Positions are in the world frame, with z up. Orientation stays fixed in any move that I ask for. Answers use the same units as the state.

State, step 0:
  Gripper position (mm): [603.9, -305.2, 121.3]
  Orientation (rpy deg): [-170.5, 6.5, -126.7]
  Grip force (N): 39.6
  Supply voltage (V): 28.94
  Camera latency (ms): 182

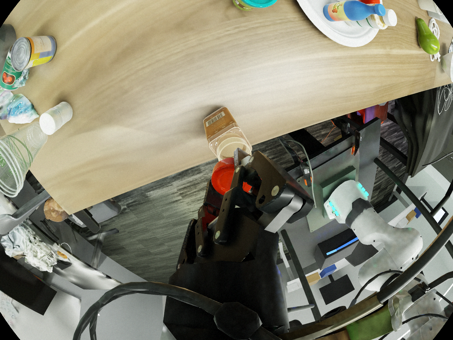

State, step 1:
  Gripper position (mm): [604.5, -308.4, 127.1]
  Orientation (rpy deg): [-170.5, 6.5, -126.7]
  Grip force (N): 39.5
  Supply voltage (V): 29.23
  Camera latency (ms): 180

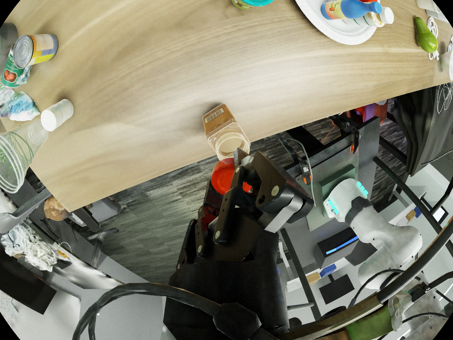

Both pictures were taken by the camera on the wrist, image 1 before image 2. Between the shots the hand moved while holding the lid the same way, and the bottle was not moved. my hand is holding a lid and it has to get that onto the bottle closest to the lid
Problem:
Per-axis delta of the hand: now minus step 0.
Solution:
[0.6, -3.2, 5.8]
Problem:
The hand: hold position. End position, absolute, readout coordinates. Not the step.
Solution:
[604.5, -308.4, 127.1]
